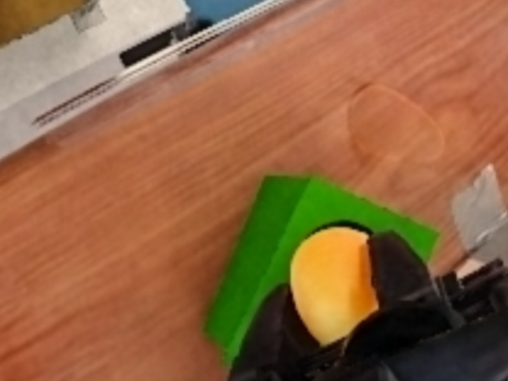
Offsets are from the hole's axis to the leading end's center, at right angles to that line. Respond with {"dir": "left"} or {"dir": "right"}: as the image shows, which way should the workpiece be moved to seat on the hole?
{"dir": "right"}
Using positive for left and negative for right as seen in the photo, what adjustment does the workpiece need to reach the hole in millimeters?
-1.8 mm
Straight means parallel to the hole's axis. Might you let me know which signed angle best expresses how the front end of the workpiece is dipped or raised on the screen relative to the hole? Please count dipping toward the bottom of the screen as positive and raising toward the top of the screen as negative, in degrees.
-19°
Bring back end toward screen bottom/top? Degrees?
Toward screen top, 19°
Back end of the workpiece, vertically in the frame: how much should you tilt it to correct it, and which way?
19°, up
